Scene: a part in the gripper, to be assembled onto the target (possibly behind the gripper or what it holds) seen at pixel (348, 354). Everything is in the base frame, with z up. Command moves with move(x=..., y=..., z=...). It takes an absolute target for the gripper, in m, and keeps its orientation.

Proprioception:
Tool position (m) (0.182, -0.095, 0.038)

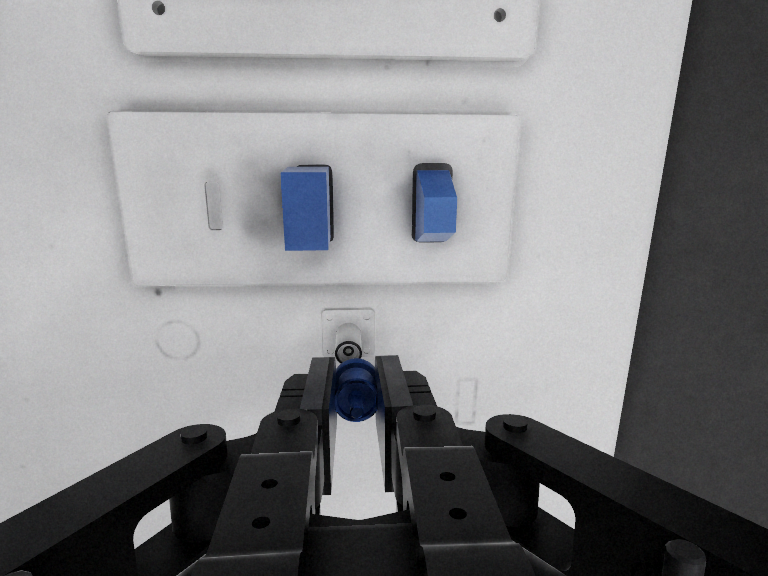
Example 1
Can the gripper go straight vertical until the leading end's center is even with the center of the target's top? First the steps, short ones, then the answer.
Now at (0.182, -0.095, 0.038)
Move by (0.000, 0.000, -0.003)
x: 0.182 + 0.000 = 0.182
y: -0.095 + 0.000 = -0.095
z: 0.038 - 0.003 = 0.035
So: move(x=0.182, y=-0.095, z=0.035)
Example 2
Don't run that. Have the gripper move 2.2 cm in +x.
move(x=0.204, y=-0.095, z=0.038)
